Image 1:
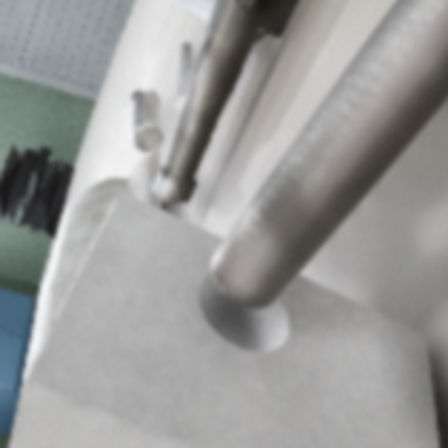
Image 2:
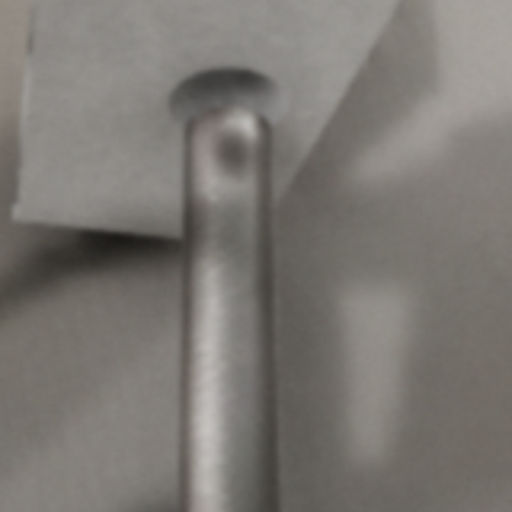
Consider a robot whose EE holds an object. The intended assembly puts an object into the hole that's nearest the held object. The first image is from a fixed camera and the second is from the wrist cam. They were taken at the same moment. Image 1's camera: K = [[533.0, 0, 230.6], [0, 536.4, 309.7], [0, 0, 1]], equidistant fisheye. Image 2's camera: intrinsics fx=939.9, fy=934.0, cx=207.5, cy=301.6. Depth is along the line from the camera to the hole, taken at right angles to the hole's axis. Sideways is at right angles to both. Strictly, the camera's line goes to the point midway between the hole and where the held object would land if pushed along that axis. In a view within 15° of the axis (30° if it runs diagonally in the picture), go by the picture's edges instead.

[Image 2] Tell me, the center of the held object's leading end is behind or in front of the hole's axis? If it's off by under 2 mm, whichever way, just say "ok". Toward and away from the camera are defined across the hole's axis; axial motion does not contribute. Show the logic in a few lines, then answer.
Image 2: leading end at (228, 127), hole at (227, 105)
Image 1: leading end at (242, 280), hole at (245, 309)
Let g be the gap along the axis, d the offset away from image 2's camera, and s the offset to the right in image 2
s ≈ 0.0 mm
In image 2 it looks 2.7 mm out along the axis: 0.81 g + 0.58 d = 2.7
In image 1 it looks -2.7 mm across the axis (right is positive): 0.83 d - 0.55 s = -2.7
Solving: g = 5.7 mm, d = -3.3 mm
Answer: in front
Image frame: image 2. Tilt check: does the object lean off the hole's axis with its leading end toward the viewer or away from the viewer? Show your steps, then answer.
If it were straight, the object would be seen about 56° from end-on
It's seen about 58° from end-on
Its rear end leans 58 - 56 = 2° away from the viewer, so its leading end points toward the viewer
Answer: toward
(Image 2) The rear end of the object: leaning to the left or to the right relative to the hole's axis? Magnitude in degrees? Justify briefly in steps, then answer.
Leading end at (228, 127)
30 mm back along its center line: (229, 358)
If it were straight, that would be at (229, 354)
The difference has a component of 0.1 px to the right
At about 9.01 px/mm, that's 0.1 / 9.01 = 0.0 mm
Its rear end leans asin(0.0 / 30) = 0° that way
Answer: 0°
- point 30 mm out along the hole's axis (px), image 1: (357, 157)
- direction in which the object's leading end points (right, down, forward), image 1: [-0.47, 0.59, 0.66]
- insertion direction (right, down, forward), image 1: [-0.43, 0.60, 0.68]
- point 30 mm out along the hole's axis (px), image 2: (228, 318)
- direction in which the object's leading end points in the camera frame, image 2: [0.00, -0.93, 0.36]
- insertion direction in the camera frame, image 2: [0.00, -0.91, 0.40]
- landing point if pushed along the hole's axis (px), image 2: (227, 90)
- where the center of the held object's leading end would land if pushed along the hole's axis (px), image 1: (225, 304)
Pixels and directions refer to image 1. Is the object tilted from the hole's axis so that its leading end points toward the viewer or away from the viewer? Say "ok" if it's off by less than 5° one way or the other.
ok
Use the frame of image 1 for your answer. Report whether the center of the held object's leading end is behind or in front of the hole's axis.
in front
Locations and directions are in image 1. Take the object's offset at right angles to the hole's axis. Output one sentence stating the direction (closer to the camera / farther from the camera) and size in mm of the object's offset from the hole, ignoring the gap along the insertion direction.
The object is 1.7 mm closer to the camera.
